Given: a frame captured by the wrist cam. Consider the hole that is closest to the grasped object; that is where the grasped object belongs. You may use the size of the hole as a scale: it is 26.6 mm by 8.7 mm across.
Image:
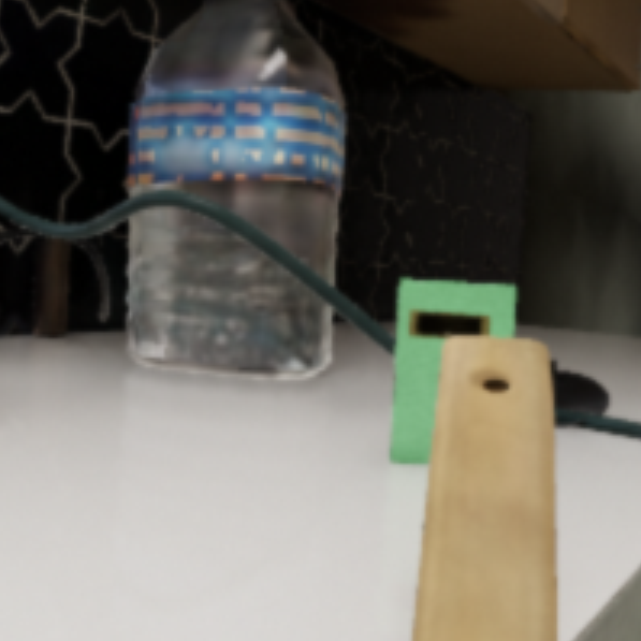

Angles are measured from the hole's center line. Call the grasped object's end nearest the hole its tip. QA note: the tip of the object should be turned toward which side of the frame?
Left

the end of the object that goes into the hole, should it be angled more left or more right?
left

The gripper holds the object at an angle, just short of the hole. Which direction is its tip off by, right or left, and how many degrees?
Right, 7 degrees

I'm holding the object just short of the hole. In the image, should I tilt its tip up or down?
Down

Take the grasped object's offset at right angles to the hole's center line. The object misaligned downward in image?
No

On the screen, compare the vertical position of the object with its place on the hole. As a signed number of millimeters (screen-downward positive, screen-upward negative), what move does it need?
+3.6 mm
